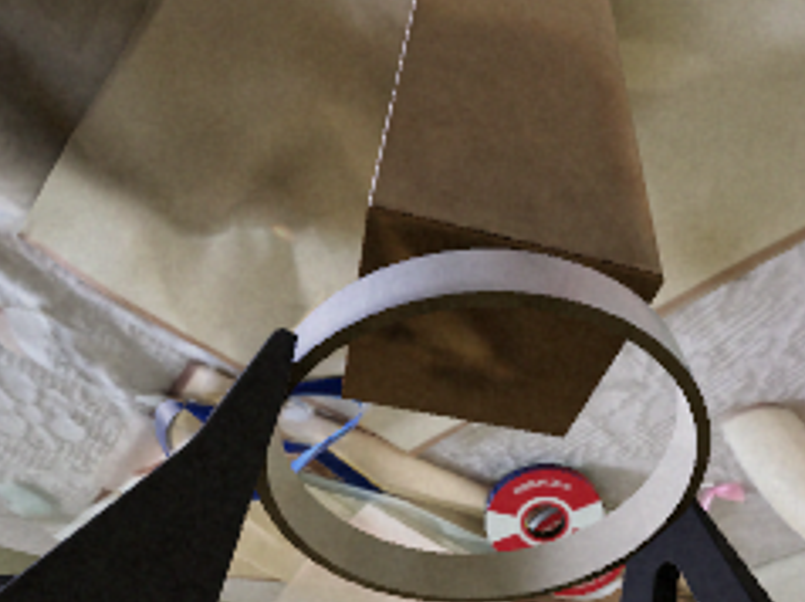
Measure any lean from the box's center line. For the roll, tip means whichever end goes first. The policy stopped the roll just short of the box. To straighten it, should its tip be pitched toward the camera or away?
Its tip should be pitched toward the camera.
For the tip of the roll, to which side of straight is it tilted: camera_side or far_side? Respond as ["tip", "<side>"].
["tip", "far_side"]
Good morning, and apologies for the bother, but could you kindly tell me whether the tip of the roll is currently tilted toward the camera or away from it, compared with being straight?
Away
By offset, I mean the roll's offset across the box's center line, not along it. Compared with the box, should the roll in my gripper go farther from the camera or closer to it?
It should go farther from the camera.
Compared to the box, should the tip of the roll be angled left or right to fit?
Right.
